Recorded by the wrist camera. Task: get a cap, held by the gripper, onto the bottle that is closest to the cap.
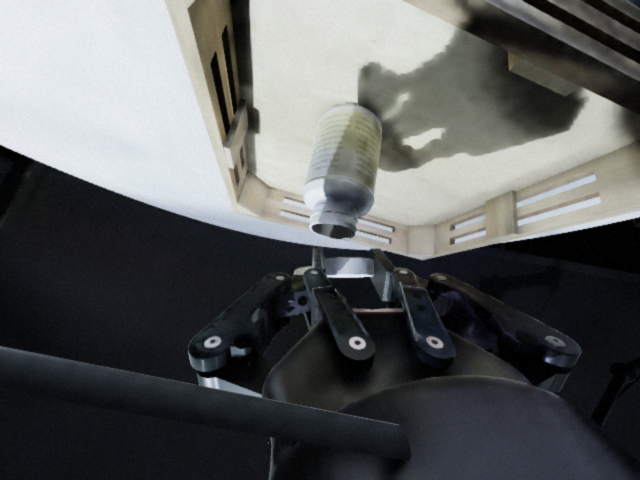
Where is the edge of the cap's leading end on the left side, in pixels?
(319, 260)
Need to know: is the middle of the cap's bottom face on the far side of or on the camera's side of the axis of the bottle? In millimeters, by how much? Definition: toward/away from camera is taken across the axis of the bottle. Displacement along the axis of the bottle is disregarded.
Unclear from this view: probably between 5.0 mm to the camera's side and 5.0 mm to the far side. I'd look again from closer, or from another side.
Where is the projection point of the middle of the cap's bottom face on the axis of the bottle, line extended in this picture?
(327, 256)
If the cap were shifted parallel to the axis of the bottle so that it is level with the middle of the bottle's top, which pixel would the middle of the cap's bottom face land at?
(350, 235)
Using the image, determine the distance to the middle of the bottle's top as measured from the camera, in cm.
17.4 cm
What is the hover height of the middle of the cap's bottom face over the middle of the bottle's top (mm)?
19.5 mm
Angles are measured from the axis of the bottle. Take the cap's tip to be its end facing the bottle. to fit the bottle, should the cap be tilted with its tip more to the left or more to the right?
right
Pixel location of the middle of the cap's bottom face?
(346, 260)
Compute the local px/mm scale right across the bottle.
1.3
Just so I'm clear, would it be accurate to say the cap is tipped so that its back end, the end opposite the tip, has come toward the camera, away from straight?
No
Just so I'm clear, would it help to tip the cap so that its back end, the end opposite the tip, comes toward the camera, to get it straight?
Yes
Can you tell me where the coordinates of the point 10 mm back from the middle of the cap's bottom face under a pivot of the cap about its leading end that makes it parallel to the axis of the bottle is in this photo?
(344, 274)
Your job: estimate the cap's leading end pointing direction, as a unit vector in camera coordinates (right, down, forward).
[0.00, -0.98, 0.20]
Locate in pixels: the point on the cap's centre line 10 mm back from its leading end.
(346, 274)
